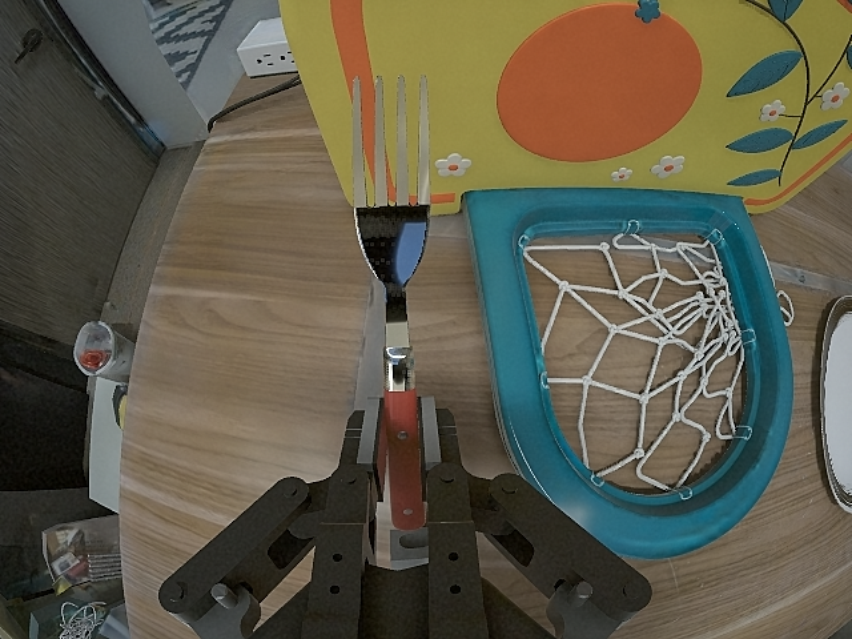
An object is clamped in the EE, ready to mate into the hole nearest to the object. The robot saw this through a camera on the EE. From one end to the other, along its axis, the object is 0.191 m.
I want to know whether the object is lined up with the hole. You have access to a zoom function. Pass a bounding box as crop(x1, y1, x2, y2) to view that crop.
crop(310, 420, 490, 600)
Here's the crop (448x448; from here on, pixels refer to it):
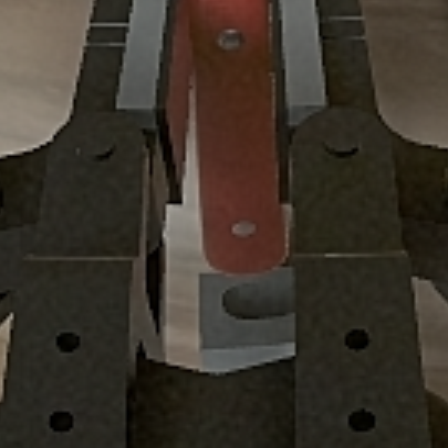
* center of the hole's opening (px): [263, 299]
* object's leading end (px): [246, 265]
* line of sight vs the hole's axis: 39°
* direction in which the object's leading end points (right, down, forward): [0.01, 0.93, 0.37]
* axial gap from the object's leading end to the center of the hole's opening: 17.6 mm
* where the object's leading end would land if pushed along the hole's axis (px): [252, 315]
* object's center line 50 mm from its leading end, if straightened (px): [227, 82]
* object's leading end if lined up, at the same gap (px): [258, 249]
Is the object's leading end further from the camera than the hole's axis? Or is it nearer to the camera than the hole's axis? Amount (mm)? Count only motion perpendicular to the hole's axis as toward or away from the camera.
nearer, 4.3 mm
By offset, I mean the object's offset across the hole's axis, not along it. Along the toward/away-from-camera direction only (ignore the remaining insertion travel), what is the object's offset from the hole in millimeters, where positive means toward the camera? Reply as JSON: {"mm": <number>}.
{"mm": 4.3}
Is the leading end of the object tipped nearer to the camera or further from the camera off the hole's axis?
further
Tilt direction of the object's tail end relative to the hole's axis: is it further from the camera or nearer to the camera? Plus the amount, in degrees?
nearer, 5°
